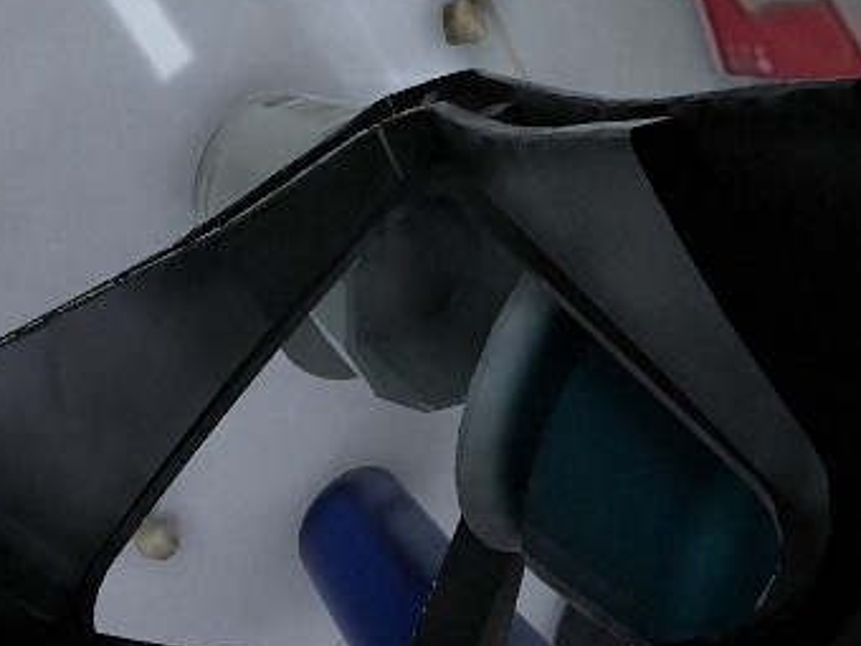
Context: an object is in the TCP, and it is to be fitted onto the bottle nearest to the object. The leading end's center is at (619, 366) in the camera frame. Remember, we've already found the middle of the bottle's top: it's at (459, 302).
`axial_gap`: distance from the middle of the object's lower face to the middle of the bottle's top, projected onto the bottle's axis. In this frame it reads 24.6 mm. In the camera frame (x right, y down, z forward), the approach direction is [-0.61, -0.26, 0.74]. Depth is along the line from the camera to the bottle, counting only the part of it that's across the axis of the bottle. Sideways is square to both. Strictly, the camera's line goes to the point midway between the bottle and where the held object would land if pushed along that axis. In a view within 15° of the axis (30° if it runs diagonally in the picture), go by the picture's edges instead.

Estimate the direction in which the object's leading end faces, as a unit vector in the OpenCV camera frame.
[-0.62, -0.26, 0.74]
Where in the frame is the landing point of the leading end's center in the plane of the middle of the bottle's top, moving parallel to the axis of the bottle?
(479, 287)
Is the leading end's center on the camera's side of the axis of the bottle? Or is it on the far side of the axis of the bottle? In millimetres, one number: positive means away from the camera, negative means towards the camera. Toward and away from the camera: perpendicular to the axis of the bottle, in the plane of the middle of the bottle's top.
1.5
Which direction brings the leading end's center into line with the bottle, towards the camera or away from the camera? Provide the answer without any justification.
towards
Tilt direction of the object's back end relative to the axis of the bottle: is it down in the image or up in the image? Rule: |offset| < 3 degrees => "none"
none
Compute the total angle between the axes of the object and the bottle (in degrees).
1 degree
